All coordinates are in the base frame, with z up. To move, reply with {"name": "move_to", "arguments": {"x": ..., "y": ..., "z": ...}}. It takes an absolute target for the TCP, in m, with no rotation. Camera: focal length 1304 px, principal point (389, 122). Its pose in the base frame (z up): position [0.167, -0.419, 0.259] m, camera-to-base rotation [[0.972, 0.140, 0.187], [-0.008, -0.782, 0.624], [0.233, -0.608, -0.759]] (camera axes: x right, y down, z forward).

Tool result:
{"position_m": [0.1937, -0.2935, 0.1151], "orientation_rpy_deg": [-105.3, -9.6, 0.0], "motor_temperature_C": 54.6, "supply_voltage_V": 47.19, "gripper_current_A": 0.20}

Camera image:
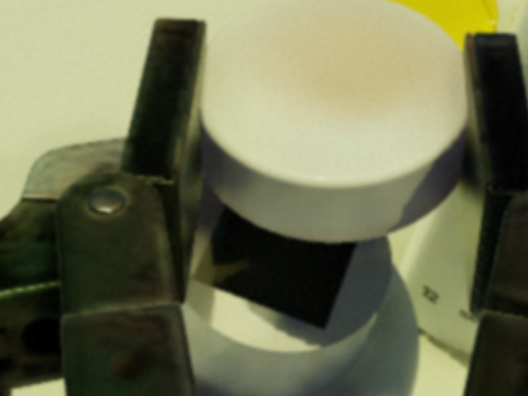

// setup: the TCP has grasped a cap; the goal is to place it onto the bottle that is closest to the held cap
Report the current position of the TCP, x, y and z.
[0.1937, -0.2935, 0.1151]
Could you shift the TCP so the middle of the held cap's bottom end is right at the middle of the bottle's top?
{"name": "move_to", "arguments": {"x": 0.1893, "y": -0.3026, "z": 0.0982}}
